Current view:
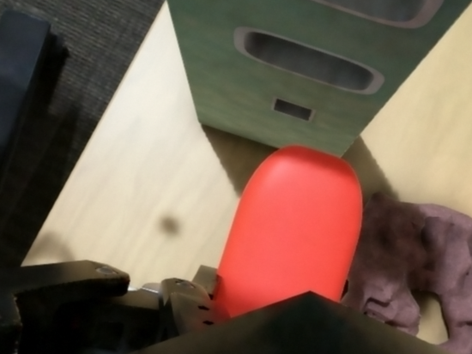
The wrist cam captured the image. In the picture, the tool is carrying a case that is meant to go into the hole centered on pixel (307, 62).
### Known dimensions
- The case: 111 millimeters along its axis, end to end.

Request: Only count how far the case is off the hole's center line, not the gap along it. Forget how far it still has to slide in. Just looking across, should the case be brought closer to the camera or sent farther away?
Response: closer

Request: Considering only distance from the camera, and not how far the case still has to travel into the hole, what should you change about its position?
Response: Move it closer to the camera

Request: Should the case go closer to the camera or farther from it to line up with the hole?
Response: Closer

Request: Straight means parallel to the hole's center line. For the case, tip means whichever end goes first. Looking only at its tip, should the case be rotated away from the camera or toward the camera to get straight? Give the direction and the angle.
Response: Away from the camera, 13°

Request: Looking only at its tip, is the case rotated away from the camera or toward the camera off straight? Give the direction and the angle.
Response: Toward the camera, 13°

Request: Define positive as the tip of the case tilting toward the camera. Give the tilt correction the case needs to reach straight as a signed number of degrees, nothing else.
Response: -13

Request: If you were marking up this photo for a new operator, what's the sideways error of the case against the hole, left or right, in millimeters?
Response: Right, 11.1 mm
